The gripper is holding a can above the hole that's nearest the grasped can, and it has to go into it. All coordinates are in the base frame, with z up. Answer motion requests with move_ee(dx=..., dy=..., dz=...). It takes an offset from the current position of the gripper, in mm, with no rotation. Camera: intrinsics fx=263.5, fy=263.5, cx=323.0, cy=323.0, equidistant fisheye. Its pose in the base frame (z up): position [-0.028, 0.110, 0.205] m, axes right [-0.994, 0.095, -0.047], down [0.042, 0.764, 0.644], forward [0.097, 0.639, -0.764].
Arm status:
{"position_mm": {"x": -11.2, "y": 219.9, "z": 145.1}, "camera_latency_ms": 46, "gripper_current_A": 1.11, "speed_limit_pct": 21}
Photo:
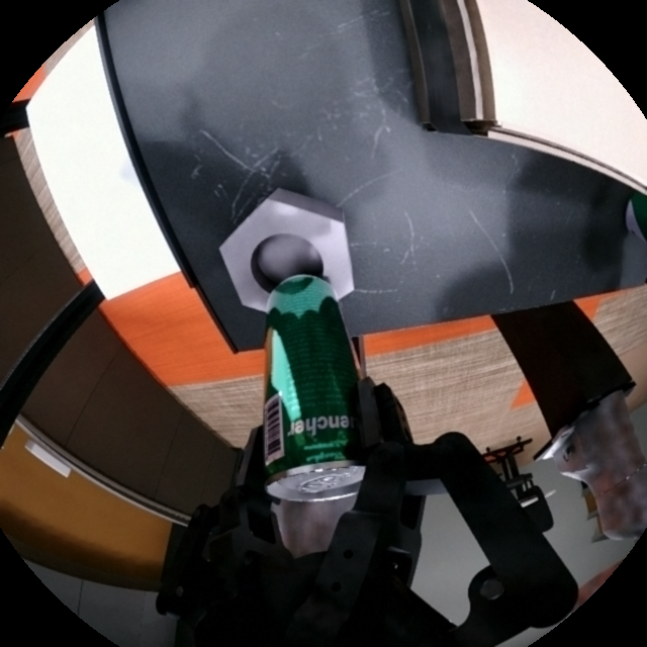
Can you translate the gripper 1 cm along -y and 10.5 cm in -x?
move_ee(dx=-105.0, dy=-10.0, dz=0.0)
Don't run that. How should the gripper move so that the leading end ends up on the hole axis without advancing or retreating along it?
move_ee(dx=9.6, dy=-24.3, dz=0.0)
